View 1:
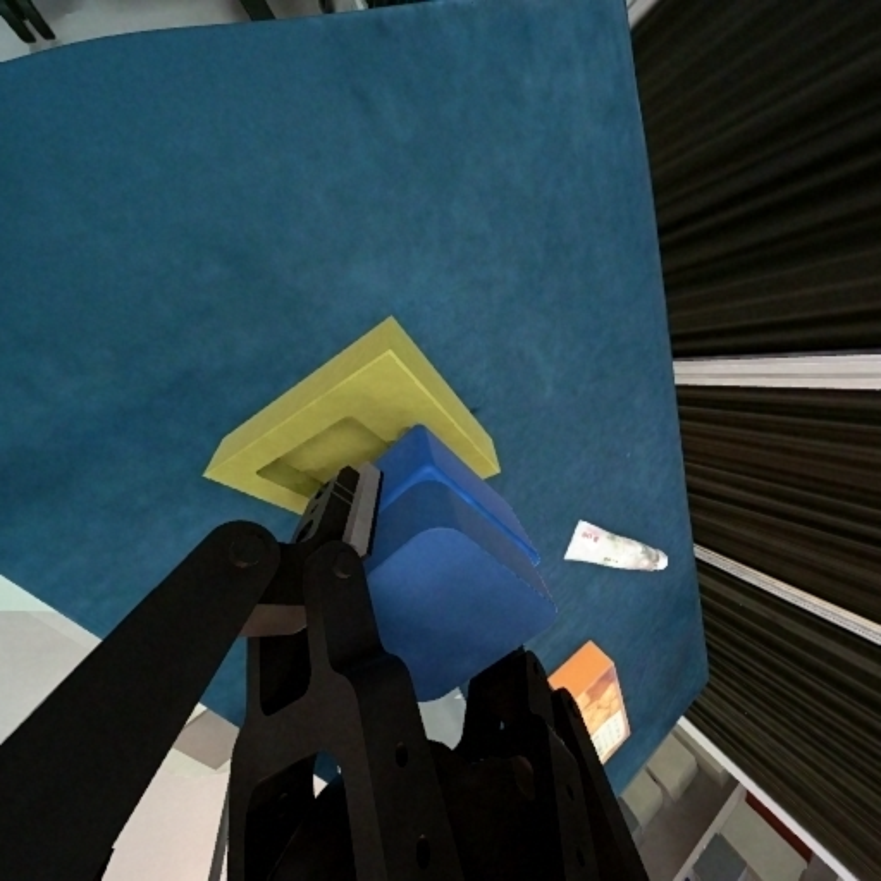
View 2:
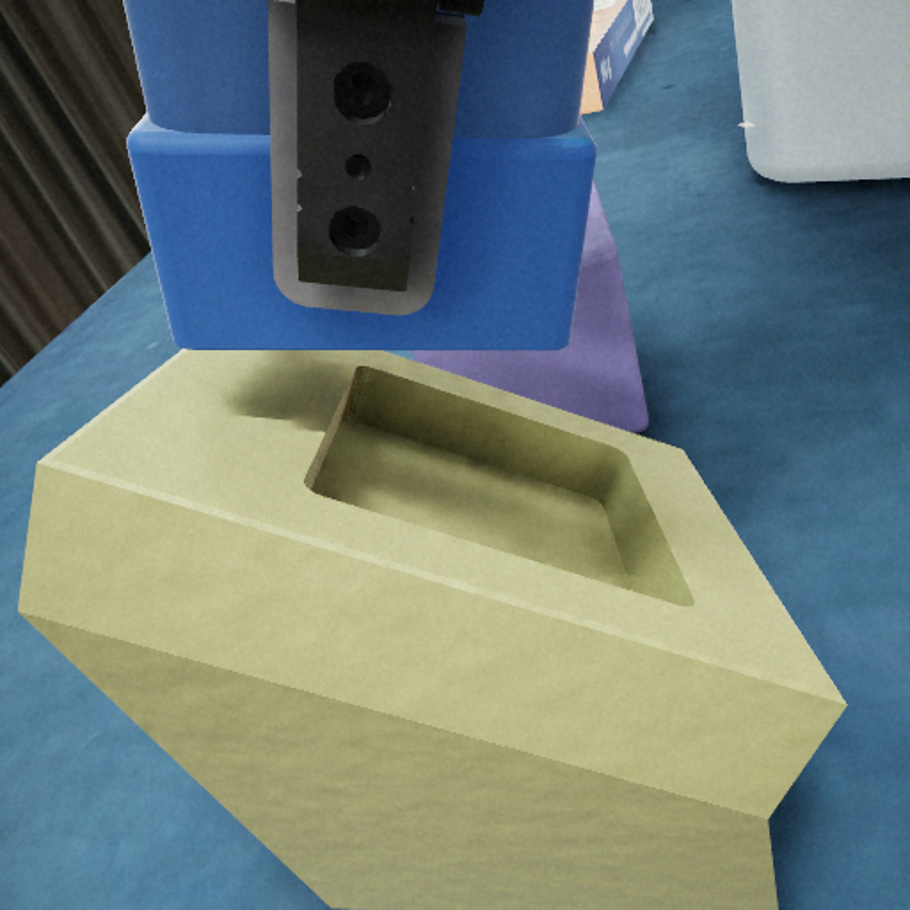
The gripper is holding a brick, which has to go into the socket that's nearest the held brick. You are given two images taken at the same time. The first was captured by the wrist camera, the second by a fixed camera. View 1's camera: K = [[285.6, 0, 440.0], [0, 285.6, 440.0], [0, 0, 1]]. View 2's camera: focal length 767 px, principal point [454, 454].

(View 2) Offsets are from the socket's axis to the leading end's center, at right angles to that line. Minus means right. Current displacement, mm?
34 mm
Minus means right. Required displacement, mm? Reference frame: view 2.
-34 mm
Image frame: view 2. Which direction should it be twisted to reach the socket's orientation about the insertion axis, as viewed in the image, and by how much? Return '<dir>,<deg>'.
clockwise,7
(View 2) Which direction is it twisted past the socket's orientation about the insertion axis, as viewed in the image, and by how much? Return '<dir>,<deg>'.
counterclockwise,7
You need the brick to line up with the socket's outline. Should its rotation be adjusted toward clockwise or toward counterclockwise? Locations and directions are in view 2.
It should be adjusted toward clockwise.
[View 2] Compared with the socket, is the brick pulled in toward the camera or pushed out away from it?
Pushed out
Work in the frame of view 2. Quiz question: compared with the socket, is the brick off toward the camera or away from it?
Away from it
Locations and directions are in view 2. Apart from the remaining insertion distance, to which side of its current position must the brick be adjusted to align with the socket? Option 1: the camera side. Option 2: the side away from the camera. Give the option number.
1
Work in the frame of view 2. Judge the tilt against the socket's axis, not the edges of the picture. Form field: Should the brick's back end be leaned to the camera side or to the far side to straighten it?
The back end should be leaned 18° to the far side.
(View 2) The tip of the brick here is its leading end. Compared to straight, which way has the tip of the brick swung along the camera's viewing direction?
Away from the camera
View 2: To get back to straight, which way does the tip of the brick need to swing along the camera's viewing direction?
Toward the camera
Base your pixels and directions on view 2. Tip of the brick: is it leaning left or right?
Right.
